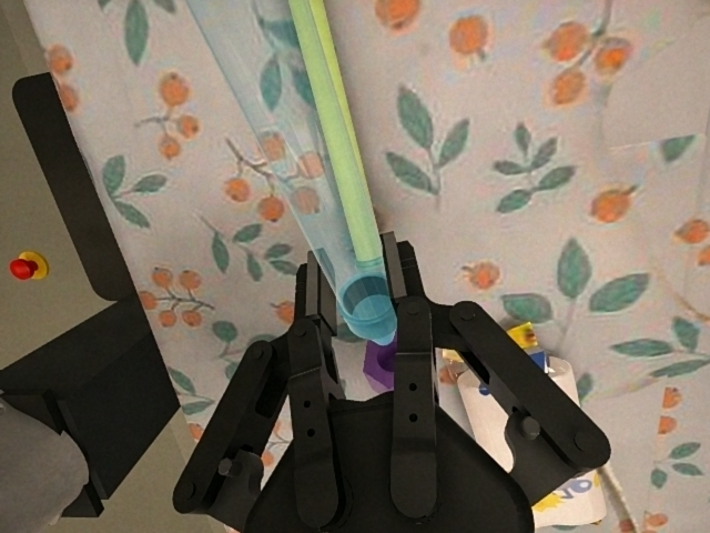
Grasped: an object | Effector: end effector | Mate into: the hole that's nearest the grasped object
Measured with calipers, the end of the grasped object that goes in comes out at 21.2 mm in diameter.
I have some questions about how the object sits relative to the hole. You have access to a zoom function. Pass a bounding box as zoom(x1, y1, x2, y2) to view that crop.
zoom(320, 230, 510, 420)
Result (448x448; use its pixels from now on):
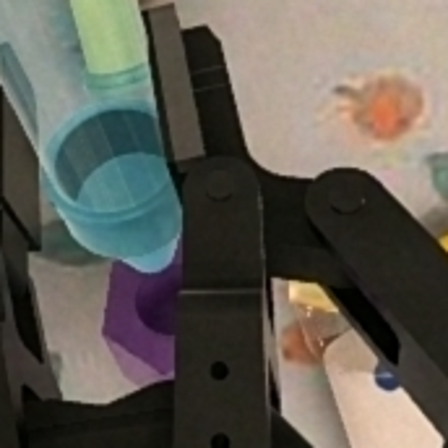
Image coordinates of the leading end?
[152, 254]
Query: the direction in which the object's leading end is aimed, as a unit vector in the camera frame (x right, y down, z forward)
[0.26, 0.65, 0.71]
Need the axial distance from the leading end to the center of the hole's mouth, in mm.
32 mm
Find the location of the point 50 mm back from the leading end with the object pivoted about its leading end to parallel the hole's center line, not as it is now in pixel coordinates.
[107, 131]
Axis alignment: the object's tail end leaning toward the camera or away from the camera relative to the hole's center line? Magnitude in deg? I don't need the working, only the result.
toward, 0.3°
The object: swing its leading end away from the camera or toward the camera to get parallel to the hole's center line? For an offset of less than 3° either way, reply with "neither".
neither
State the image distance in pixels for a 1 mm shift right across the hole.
3.5
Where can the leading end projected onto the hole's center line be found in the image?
[151, 238]
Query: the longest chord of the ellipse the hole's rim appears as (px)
78 px
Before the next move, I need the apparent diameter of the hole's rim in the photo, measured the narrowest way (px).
71 px
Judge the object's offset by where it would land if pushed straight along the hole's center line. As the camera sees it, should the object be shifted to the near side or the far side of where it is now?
the far side
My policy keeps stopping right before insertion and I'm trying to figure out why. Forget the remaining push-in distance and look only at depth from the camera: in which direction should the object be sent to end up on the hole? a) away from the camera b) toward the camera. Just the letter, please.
a
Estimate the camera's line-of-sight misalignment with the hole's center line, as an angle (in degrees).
29.2°
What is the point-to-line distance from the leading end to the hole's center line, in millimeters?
4 mm
